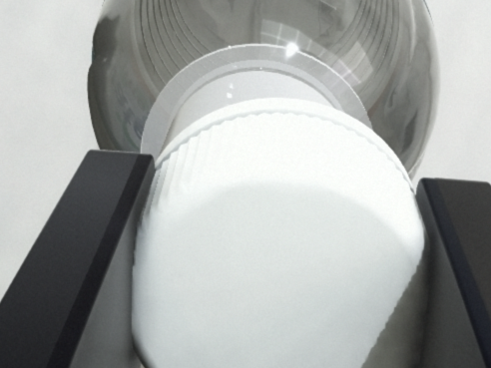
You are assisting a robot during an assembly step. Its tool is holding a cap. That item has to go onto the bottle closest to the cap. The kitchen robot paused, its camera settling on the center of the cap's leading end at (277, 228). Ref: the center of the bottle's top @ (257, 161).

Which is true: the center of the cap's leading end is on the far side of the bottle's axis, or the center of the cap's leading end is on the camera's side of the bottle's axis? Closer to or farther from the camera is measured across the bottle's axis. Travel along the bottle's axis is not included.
Camera's side
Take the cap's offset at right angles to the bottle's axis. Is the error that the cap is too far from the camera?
No
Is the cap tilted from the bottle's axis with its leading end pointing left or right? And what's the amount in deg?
0 degrees
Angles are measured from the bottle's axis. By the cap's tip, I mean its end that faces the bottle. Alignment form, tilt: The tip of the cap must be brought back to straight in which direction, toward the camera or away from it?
The tip must be brought back 3° away from the camera.
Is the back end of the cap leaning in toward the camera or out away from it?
away
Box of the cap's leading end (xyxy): [139, 97, 418, 346]
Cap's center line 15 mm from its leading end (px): (278, 312)
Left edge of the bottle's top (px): (138, 158)
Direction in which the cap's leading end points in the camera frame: [0.06, -0.28, 0.96]
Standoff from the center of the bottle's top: 20 mm
